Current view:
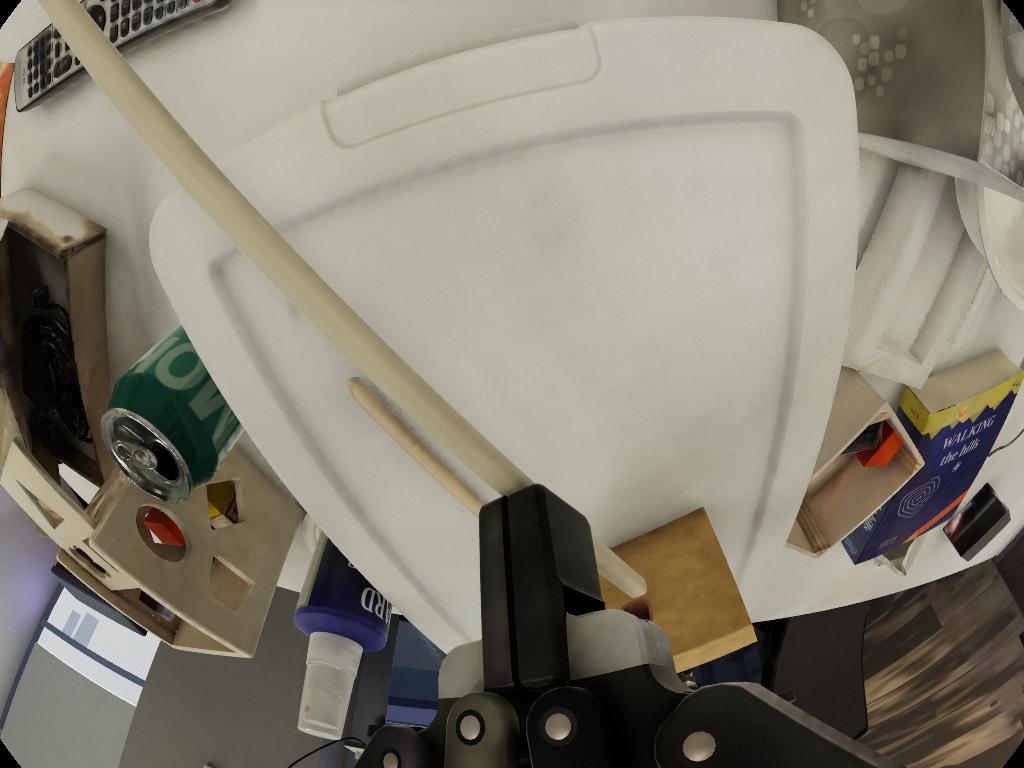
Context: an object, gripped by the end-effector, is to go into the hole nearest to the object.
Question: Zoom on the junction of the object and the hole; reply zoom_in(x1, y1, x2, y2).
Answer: zoom_in(580, 510, 730, 660)
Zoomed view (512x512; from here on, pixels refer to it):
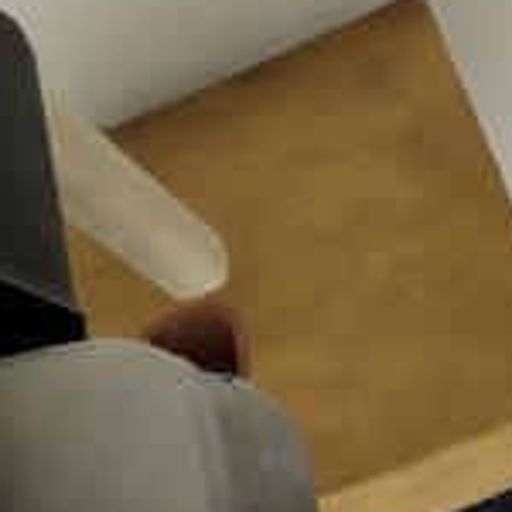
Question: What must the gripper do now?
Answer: Tilt the object's tail end 4 degrees to the right and 3 degrees toward the top of the picture, pivoting on its leading end. Move the object 0.0099 m to the left and 0.0035 m toward the top of the picture. Then guide it straight in.
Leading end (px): [197, 266]
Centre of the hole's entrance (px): [191, 361]
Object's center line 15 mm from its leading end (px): [130, 213]
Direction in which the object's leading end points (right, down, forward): [0.58, 0.64, 0.50]
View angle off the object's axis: 29 degrees
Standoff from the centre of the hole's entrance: 0.0291 m
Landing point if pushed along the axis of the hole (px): [282, 360]
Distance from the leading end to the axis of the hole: 0.0105 m
